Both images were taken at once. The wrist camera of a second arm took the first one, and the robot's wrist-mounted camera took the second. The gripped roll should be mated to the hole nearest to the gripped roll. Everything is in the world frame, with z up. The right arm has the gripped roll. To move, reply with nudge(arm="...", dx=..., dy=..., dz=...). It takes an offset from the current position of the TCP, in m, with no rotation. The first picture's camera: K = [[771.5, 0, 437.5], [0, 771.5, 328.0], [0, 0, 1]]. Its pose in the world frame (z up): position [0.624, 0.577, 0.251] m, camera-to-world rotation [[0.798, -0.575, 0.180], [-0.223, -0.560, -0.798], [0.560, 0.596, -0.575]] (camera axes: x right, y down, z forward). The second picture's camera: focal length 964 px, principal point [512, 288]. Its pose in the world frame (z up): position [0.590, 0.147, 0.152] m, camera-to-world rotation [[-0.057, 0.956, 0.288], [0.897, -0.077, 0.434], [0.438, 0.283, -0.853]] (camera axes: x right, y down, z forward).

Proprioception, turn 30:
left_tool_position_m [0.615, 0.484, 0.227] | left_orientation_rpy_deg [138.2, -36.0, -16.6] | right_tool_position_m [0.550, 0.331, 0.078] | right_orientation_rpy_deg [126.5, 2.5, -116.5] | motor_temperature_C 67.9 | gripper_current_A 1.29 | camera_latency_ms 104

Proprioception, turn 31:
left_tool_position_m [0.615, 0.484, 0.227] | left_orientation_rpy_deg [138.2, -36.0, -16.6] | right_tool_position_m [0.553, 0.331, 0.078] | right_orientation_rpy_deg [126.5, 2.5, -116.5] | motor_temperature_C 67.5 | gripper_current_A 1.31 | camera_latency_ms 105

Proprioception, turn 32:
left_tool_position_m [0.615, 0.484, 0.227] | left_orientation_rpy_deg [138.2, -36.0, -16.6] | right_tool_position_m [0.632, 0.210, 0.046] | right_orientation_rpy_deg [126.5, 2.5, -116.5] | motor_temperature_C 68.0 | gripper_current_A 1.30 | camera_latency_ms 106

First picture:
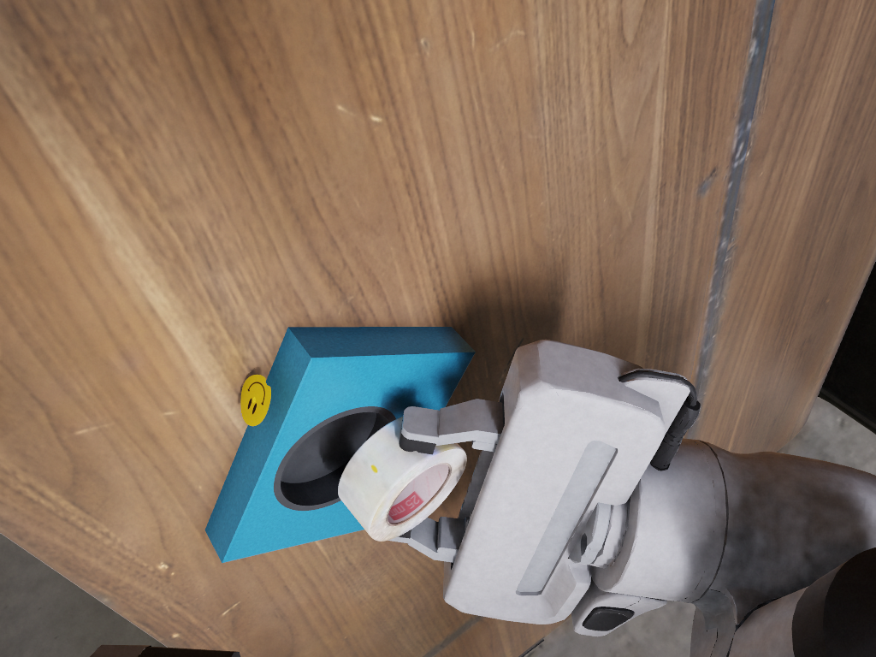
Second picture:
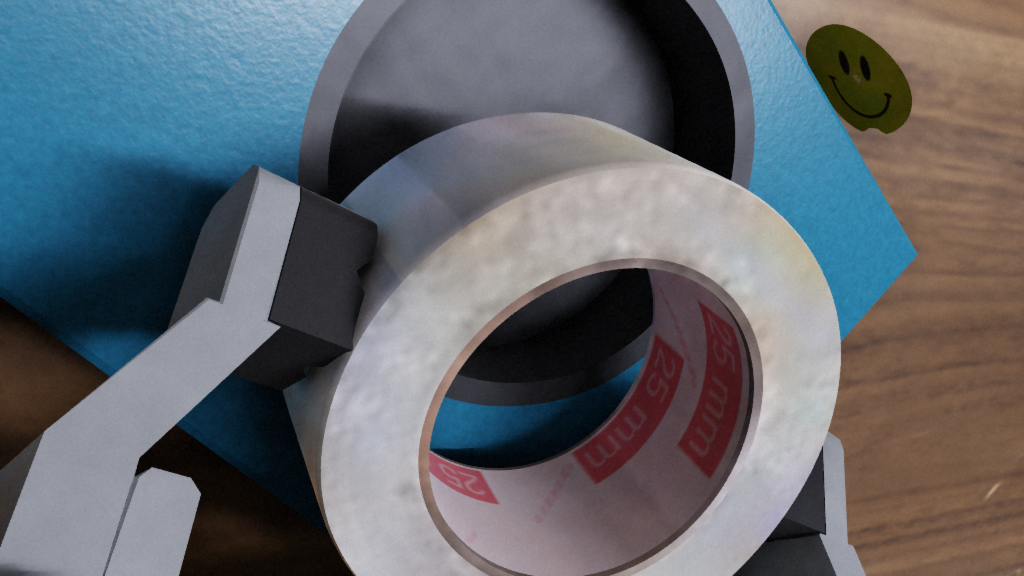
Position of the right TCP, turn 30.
[0.550, 0.331, 0.078]
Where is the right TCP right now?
[0.632, 0.210, 0.046]
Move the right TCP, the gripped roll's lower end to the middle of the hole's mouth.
nudge(arm="right", dx=-0.022, dy=0.010, dz=-0.011)
